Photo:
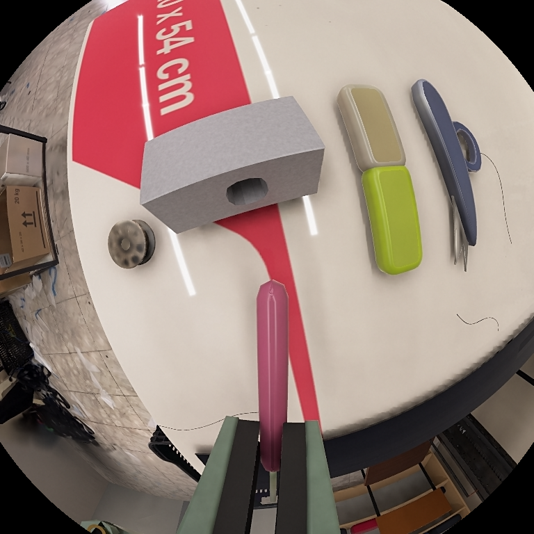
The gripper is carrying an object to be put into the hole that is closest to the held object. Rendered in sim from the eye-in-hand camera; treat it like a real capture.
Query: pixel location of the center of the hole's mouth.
(247, 192)
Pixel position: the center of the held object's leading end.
(272, 279)
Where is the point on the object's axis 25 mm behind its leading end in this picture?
(273, 357)
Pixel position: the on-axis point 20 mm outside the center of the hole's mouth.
(260, 241)
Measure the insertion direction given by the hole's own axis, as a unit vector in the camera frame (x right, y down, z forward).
[-0.25, -0.93, 0.26]
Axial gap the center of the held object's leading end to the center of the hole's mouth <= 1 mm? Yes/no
No
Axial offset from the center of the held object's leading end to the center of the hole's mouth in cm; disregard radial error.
3.32 cm
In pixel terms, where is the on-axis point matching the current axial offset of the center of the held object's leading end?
(270, 280)
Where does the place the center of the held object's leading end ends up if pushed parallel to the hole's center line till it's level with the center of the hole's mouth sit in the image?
(248, 192)
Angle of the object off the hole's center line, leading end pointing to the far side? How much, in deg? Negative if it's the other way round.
-12.6
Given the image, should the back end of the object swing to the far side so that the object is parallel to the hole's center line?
No
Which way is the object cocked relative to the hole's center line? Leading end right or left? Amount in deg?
14.3 degrees right
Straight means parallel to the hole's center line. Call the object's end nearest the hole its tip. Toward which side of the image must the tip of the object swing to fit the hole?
Left
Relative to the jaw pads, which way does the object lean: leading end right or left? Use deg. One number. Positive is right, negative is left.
-1.8
